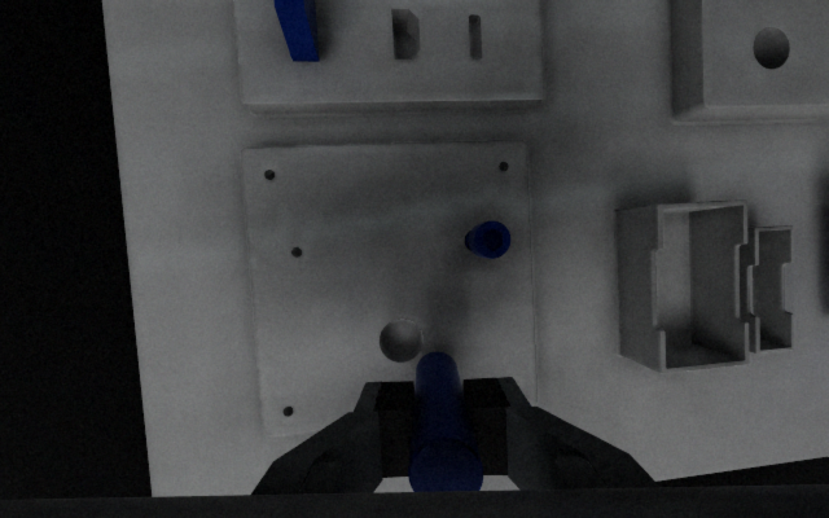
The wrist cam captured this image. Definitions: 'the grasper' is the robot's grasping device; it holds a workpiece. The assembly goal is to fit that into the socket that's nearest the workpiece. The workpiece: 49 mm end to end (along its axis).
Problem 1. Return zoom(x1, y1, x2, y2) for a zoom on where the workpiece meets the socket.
zoom(310, 248, 580, 518)
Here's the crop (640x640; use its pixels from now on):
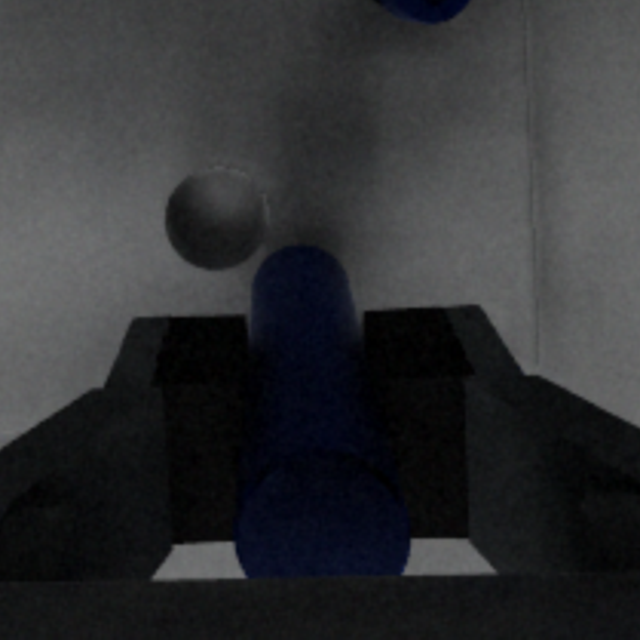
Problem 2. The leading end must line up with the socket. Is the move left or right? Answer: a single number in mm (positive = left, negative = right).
10.1
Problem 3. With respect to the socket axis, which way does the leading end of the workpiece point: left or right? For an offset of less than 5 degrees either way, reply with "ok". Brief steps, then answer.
Leading end at (300, 291)
30 mm back along its center line: (310, 406)
If it were straight, that would be at (343, 402)
The difference has a component of 32.7 px left
At about 8.44 px/mm, that's 32.7 / 8.44 = 3.9 mm
Its rear end leans asin(3.9 / 30) = 7° that way, so its leading end points right
So: right
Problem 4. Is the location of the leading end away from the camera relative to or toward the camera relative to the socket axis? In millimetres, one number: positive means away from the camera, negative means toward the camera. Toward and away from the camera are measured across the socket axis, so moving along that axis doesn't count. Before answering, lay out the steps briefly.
Leading end at (300, 291), socket at (217, 218)
Gap along the axis ≈ 3.8 mm
Pushed straight in, it lands at (297, 281)
Its miss has a component of 83.8 px away from the camera
Scale that way ≈ 5.83 px/mm
Offset = 83.8 / 5.83 = 14.4 mm
So: 14.4
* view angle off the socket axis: 18 degrees
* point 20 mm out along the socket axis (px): (223, 266)
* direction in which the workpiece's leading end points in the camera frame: [0.04, -0.05, 1.00]
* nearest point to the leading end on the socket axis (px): (218, 226)
